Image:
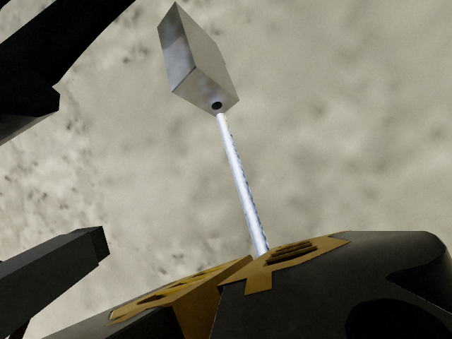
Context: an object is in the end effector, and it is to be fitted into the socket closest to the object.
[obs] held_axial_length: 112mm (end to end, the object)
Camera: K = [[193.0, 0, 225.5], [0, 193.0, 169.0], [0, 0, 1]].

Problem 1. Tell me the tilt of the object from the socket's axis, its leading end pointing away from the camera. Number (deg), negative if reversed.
4
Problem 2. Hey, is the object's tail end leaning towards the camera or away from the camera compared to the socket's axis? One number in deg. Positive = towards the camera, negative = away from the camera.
4
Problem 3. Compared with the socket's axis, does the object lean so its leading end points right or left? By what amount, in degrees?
1 deg right
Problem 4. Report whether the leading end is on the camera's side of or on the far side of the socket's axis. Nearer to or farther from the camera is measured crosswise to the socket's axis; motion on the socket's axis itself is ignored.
Far side
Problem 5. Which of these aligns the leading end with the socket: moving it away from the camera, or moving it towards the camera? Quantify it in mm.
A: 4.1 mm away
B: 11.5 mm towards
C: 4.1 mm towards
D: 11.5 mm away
C
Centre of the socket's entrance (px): (216, 105)
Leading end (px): (220, 115)
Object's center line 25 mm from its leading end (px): (230, 148)
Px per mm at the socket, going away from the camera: 1.1
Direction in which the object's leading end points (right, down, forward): [-0.24, -0.86, 0.45]
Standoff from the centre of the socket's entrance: 4.8 mm
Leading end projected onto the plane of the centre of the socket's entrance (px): (218, 110)
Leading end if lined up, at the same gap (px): (218, 111)
